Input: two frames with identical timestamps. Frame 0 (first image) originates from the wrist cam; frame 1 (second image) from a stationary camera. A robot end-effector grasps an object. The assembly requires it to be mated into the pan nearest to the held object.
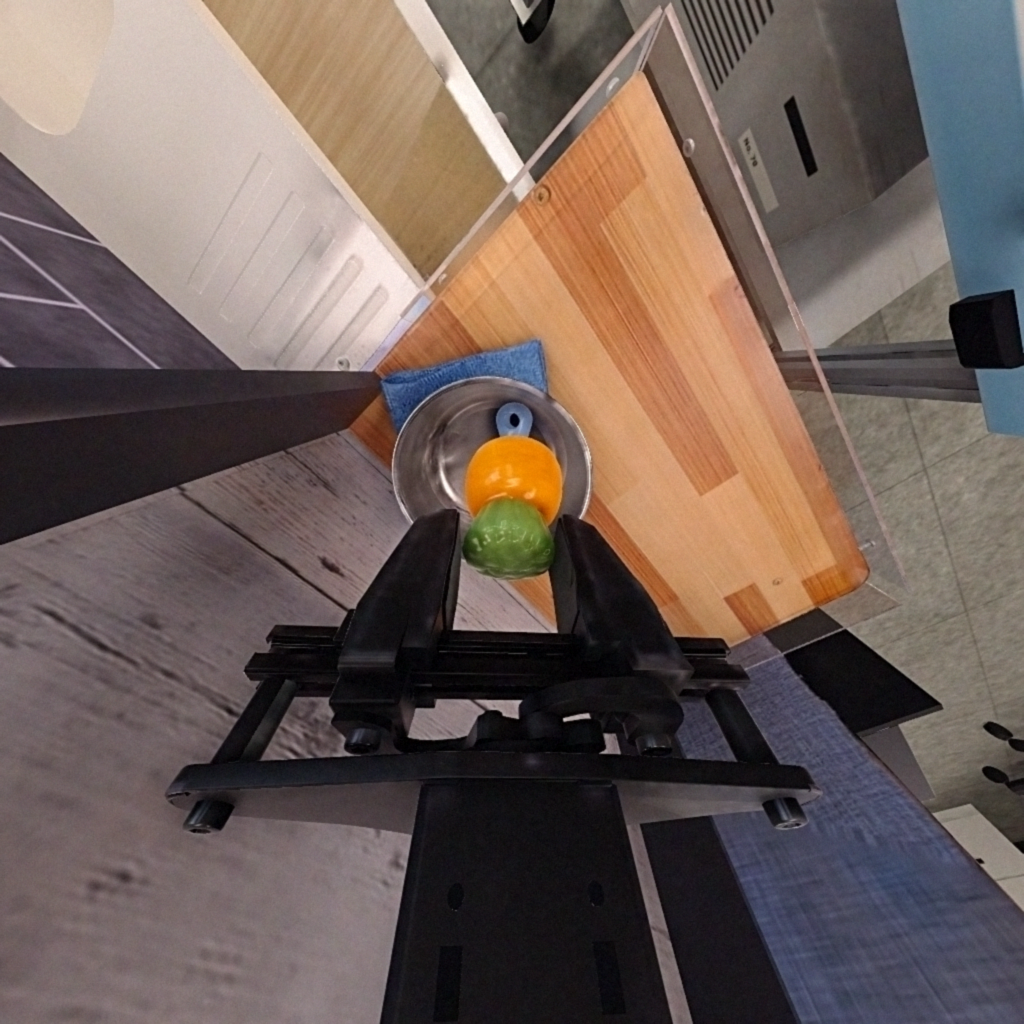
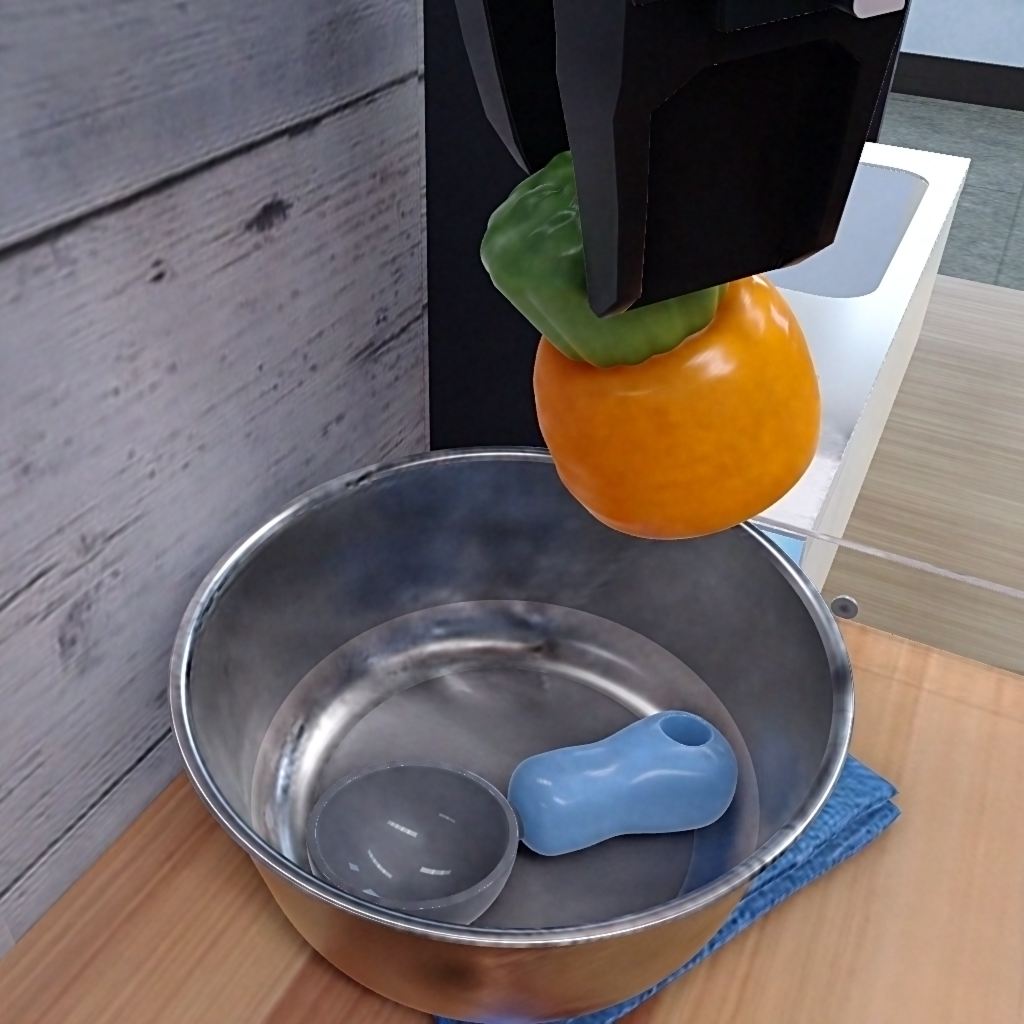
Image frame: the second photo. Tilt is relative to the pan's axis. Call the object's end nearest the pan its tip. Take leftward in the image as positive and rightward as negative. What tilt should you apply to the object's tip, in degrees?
21.6°
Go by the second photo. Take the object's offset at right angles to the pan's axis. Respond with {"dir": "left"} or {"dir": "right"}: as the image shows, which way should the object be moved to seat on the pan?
{"dir": "left"}
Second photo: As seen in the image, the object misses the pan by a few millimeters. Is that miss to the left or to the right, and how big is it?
To the right, 25.5 mm
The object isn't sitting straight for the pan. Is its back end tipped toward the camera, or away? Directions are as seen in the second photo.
Toward
